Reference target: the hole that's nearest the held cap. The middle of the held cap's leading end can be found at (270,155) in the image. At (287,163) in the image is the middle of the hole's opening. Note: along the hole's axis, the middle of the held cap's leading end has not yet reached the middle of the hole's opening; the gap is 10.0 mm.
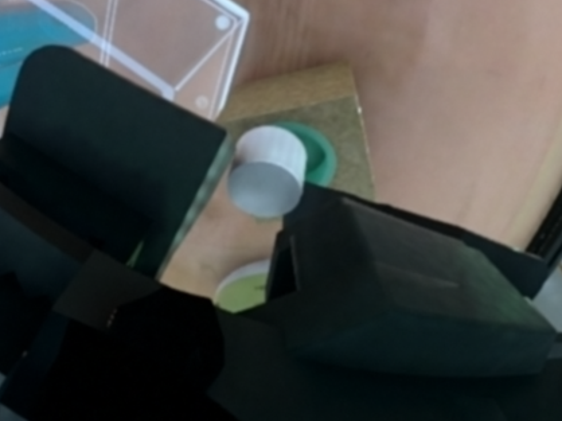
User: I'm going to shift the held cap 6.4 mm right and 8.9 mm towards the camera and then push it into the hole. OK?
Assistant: No. That move goes the wrong way. Shift the held cap 6.4 mm right and 8.9 mm away from the camera. Then slide it straight in.
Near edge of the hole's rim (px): (295,130)
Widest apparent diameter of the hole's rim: 79 px
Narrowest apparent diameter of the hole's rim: 63 px
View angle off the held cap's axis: 36°
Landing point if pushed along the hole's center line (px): (274,140)
